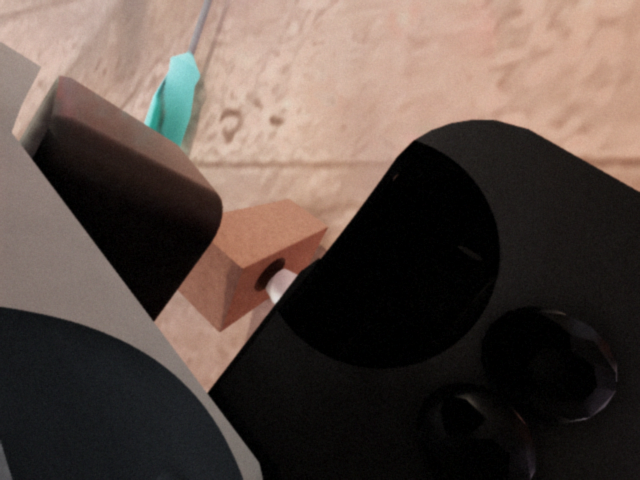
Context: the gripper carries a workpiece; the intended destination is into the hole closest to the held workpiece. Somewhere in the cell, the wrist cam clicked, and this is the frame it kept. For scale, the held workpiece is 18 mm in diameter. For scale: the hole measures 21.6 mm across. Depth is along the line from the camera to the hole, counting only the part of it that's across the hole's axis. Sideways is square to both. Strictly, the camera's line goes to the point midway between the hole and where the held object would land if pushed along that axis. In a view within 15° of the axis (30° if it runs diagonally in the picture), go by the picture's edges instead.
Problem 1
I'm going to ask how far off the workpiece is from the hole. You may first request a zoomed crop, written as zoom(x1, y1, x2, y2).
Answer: zoom(220, 230, 320, 330)
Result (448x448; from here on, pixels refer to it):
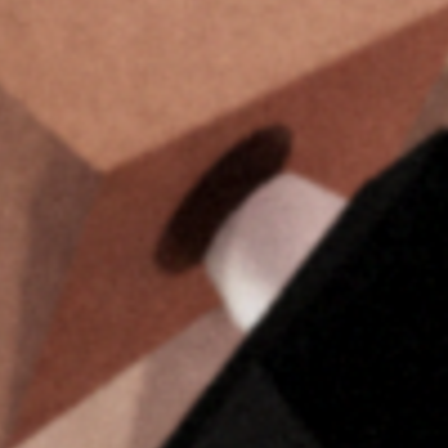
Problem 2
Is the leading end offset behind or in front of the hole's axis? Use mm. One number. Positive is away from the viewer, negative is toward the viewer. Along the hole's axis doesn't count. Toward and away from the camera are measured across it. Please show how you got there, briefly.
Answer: Leading end at (252, 222), hole at (226, 200)
Gap along the axis ≈ 4.0 mm
Pushed straight in, it lands at (226, 200)
Its miss has a component of 0.5 px toward the viewer
Scale that way ≈ 2.98 px/mm
Offset = 0.5 / 2.98 = 0.2 mm
Final answer: -0.2
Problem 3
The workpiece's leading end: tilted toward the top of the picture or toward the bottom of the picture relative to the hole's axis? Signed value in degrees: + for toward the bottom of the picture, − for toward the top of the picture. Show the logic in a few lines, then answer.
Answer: Leading end at (252, 222)
10 mm back along its center line: (316, 281)
If it were straight, that would be at (319, 278)
The difference has a component of 4.1 px toward the bottom of the picture
At about 9.49 px/mm, that's 4.1 / 9.49 = 0.4 mm
Its rear end leans asin(0.4 / 10) = 2° that way, so its leading end points toward the top of the picture
Final answer: -2
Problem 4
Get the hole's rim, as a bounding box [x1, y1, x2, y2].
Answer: [153, 124, 291, 276]
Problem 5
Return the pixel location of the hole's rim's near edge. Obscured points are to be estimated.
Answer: (199, 177)
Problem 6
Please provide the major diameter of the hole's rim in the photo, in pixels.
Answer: 195 px
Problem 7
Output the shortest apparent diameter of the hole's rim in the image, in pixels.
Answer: 63 px
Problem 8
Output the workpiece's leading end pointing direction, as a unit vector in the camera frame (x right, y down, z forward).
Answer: [-0.75, -0.60, 0.28]
